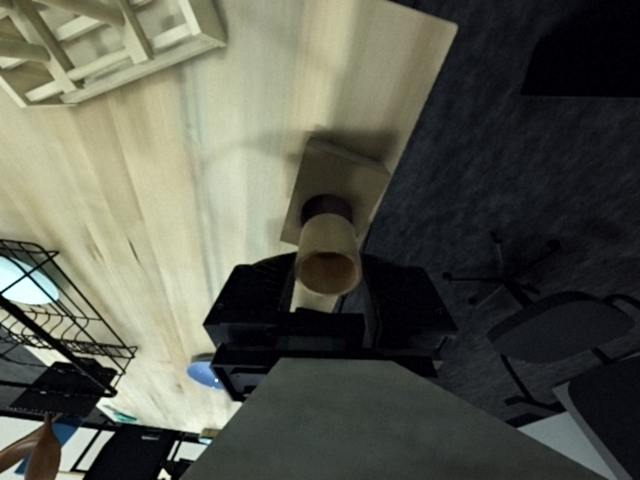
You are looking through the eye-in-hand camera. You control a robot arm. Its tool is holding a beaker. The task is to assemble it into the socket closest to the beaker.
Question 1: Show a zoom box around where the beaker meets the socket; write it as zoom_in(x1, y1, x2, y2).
zoom_in(230, 180, 380, 330)
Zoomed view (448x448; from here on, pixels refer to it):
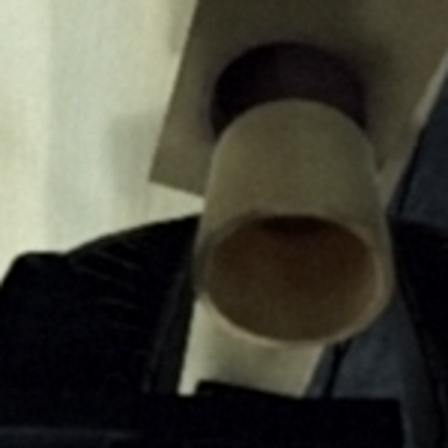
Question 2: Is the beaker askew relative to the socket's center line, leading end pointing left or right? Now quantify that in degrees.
2° left
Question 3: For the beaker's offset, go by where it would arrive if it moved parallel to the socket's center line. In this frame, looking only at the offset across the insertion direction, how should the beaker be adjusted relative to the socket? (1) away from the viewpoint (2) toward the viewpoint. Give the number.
2
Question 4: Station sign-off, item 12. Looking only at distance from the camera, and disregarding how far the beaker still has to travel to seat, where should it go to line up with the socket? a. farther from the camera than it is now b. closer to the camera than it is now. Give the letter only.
b
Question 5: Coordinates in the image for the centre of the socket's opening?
(287, 116)
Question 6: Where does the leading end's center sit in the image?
(293, 170)
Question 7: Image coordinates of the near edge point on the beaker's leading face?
(298, 98)
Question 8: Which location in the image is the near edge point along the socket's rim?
(292, 41)
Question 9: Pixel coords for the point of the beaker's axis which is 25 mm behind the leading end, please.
(292, 213)
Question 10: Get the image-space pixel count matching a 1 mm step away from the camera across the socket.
2.4
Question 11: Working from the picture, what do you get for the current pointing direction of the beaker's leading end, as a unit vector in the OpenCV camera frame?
[0.04, -0.58, 0.81]
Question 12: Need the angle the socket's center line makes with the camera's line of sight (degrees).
29
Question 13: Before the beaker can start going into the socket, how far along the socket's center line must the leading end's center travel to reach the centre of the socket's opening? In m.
0.0170 m
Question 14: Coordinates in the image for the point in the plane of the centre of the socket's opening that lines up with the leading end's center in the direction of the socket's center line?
(294, 145)
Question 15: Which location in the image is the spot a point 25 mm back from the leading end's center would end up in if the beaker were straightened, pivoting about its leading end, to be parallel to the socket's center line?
(290, 213)
